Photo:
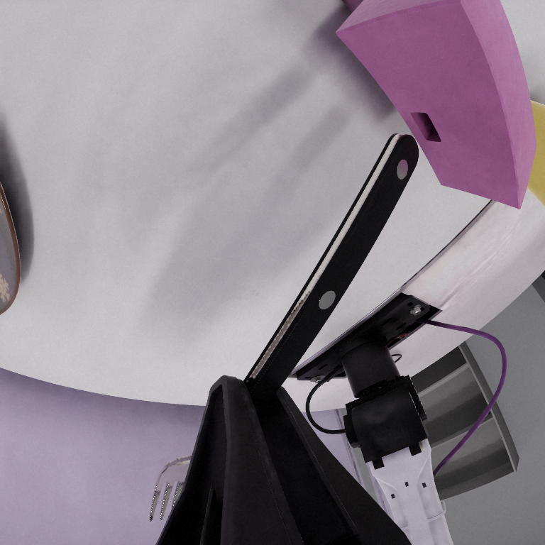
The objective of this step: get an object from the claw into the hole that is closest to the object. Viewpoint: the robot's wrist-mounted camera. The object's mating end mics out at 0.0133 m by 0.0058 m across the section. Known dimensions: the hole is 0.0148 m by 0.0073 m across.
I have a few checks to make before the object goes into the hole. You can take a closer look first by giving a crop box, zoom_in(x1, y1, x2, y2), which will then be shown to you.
zoom_in(310, 60, 530, 280)
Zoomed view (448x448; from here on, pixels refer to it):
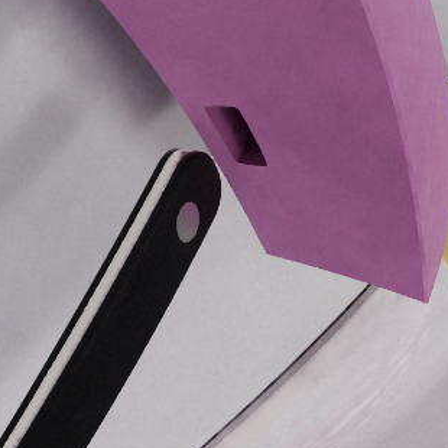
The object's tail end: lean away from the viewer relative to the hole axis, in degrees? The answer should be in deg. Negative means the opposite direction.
0
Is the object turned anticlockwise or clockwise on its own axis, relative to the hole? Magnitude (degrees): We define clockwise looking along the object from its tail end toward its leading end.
Clockwise, 4 degrees
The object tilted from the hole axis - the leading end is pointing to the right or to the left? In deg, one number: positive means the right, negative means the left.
0
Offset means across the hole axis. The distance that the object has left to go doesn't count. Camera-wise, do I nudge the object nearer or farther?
farther
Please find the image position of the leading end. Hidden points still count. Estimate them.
[203, 159]
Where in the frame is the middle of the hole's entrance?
[237, 136]
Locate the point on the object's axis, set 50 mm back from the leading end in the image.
[53, 428]
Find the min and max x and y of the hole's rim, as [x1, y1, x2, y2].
[201, 105, 269, 167]
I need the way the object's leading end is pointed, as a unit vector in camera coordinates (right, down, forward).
[0.51, -0.85, -0.14]
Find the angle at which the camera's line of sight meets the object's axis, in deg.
59 degrees
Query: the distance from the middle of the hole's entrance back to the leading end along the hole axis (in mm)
10.1 mm
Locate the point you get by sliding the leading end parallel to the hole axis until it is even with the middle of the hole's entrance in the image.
[224, 117]
